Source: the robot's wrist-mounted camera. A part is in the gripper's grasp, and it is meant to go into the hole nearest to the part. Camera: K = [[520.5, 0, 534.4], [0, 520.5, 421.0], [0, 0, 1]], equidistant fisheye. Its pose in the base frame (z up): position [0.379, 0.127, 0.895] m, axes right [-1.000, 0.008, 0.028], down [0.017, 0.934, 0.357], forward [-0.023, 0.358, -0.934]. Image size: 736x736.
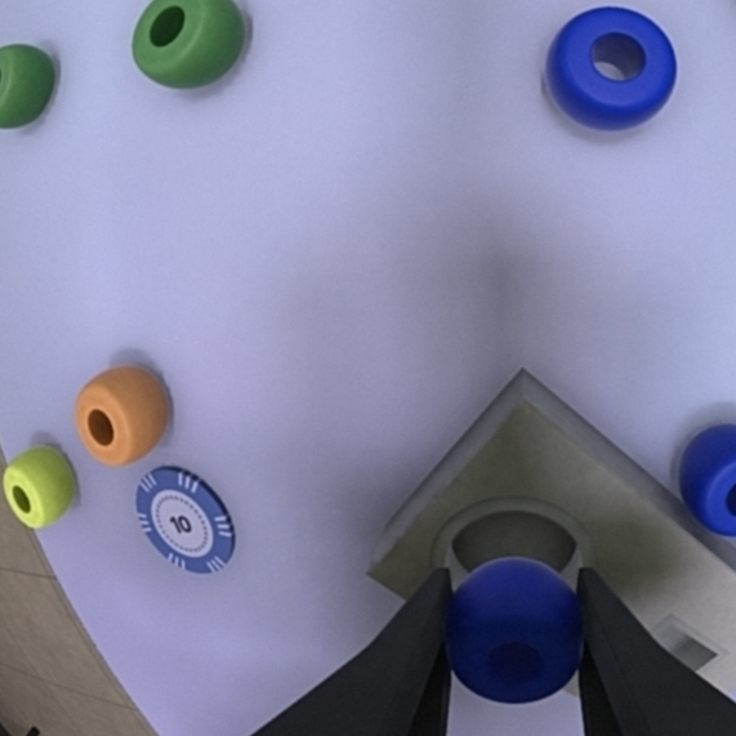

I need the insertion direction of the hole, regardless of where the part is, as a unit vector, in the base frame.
[0.00, 0.00, -1.00]

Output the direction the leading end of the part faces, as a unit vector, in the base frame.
[0.01, 0.10, -0.99]

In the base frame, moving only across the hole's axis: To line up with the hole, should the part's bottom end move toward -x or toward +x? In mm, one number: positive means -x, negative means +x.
-0.3

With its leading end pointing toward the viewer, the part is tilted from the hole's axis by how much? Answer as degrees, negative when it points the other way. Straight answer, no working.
-6

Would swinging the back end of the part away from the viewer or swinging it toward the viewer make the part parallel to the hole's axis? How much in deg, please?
away, 6°

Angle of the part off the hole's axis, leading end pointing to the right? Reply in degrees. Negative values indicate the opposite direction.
0

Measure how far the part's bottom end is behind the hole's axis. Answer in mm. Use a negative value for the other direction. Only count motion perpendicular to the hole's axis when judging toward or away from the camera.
-0.2

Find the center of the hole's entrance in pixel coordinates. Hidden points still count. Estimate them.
(513, 569)

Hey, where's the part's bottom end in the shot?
(514, 601)

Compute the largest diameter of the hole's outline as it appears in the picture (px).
138 px

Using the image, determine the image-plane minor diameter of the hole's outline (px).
109 px

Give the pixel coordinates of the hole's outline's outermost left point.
(444, 567)

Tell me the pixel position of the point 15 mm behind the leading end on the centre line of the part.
(514, 644)

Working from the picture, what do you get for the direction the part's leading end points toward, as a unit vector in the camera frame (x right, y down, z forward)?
[-0.04, -0.26, 0.97]

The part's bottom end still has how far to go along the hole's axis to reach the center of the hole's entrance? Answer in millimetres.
12.4 mm

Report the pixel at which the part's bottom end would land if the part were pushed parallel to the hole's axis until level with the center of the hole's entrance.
(514, 568)
